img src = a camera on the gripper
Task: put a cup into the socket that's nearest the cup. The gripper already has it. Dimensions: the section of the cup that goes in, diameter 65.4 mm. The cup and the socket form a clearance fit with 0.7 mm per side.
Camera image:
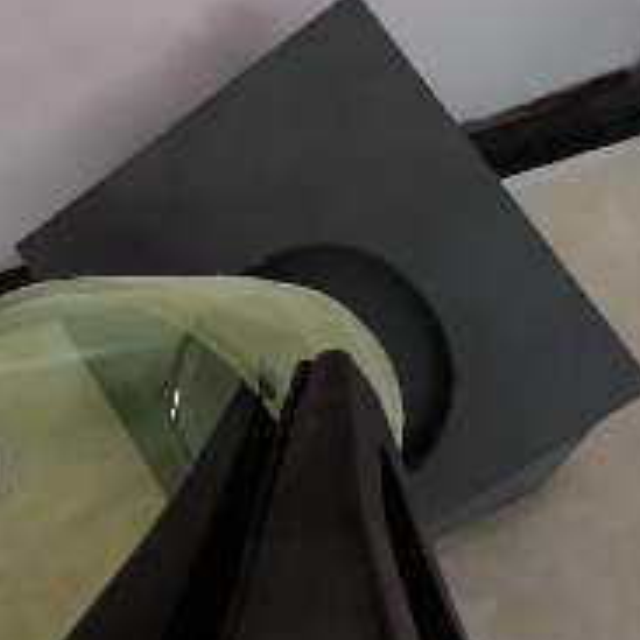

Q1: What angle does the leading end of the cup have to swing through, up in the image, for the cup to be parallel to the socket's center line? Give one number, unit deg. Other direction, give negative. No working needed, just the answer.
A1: -4

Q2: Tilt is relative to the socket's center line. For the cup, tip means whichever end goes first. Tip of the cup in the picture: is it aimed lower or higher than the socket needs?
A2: higher

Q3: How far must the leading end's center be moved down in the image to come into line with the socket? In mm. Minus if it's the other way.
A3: -7

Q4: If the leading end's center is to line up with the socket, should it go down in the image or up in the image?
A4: up

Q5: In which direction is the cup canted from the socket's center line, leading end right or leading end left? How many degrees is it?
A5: right, 9°

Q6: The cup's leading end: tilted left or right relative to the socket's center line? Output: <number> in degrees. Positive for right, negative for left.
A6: 9
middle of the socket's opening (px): (320, 372)
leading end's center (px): (282, 404)
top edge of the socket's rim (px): (319, 242)
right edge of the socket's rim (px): (454, 377)
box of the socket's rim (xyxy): [196, 243, 453, 502]
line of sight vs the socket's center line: 12°
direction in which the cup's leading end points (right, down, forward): [0.42, -0.02, 0.91]

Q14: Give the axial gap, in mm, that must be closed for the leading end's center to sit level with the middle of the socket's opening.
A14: Can't tell exactly from nearly end-on: roughly 0 to 24 mm. A look from the side would settle it.
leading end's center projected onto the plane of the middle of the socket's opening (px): (288, 398)
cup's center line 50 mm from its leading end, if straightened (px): (233, 452)
